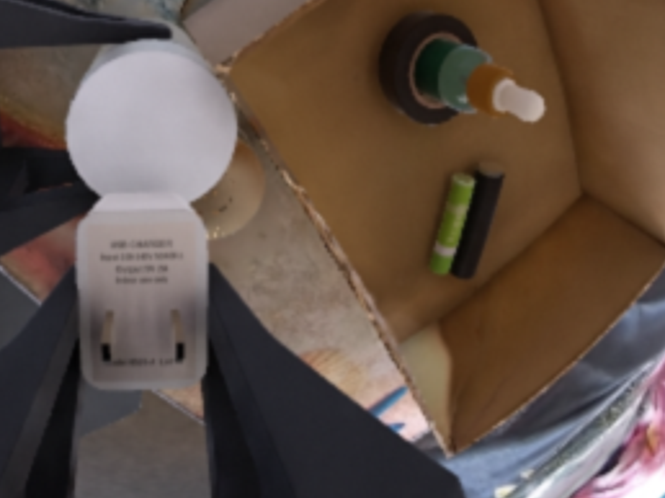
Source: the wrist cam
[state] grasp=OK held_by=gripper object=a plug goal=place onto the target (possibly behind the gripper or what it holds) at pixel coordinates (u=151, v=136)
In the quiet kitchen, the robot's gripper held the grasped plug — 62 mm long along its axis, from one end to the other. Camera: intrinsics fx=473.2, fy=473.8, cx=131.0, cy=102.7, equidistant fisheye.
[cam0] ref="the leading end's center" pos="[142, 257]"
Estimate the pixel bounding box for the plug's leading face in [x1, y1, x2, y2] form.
[96, 190, 186, 318]

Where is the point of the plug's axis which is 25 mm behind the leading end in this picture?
[142, 278]

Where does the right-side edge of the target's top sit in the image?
[237, 134]

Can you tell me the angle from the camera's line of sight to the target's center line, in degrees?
20

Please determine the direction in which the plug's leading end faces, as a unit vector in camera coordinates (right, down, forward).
[0.02, 0.11, 0.99]

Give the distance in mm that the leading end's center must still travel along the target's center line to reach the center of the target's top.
11.5 mm

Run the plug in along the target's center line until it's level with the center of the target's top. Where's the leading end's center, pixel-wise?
[142, 237]

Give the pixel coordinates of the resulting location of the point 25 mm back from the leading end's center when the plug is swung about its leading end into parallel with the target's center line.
[142, 311]

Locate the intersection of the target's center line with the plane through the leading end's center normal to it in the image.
[152, 151]

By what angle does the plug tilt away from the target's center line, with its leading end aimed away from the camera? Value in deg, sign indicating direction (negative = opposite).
22

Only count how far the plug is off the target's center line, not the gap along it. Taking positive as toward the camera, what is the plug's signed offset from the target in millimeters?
-34.0 mm

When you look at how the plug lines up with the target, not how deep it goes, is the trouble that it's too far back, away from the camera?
Yes

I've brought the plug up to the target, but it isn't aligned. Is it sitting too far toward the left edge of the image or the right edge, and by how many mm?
The left edge, 3.5 mm

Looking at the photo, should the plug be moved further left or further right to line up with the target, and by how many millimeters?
Further right, 3.5 mm

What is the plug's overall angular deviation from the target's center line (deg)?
22
